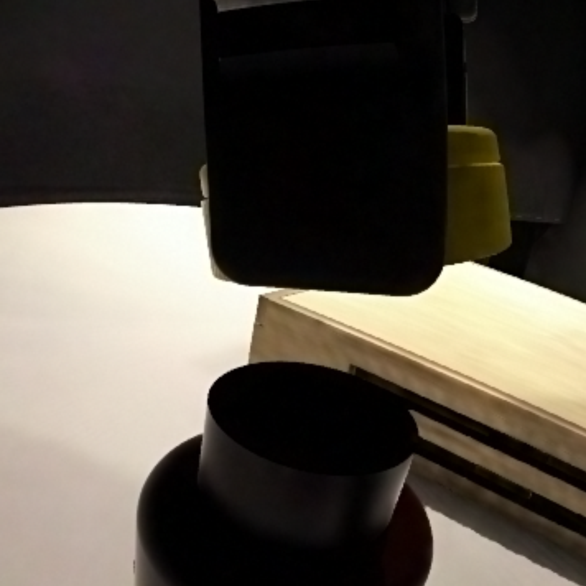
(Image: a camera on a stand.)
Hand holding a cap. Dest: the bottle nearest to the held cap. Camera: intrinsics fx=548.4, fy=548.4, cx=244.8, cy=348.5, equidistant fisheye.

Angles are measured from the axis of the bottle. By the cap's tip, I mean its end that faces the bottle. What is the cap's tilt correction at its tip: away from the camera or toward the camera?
The tip needs 5° away from the camera.
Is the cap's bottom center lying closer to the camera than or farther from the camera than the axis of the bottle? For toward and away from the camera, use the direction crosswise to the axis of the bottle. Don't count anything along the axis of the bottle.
farther
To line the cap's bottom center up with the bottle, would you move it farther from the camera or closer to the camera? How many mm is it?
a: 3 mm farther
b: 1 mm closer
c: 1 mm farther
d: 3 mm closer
b
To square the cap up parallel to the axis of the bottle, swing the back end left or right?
right
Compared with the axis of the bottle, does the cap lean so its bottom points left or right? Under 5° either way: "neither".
right
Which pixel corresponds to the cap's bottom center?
[361, 253]
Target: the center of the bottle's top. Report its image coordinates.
[315, 409]
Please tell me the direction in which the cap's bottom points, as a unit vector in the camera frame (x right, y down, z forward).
[0.15, 0.95, 0.27]
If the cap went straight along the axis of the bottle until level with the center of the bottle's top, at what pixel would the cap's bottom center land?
[326, 409]
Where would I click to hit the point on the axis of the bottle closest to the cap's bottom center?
[349, 252]
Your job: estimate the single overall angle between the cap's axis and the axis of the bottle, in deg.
19
